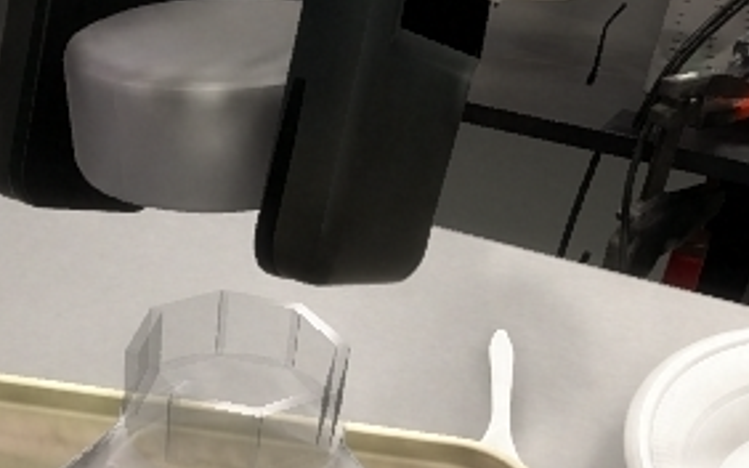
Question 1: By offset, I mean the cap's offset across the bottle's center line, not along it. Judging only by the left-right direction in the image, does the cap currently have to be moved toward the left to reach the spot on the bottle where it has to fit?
No
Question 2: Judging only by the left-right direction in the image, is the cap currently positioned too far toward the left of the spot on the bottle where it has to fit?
Yes
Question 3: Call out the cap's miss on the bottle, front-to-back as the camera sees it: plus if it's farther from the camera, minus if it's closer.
+3.8 mm
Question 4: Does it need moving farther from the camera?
No.
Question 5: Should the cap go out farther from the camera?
No
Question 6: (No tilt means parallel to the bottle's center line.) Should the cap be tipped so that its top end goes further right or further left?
right
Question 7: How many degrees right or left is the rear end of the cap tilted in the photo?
6° left.
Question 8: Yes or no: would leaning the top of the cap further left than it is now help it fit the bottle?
no
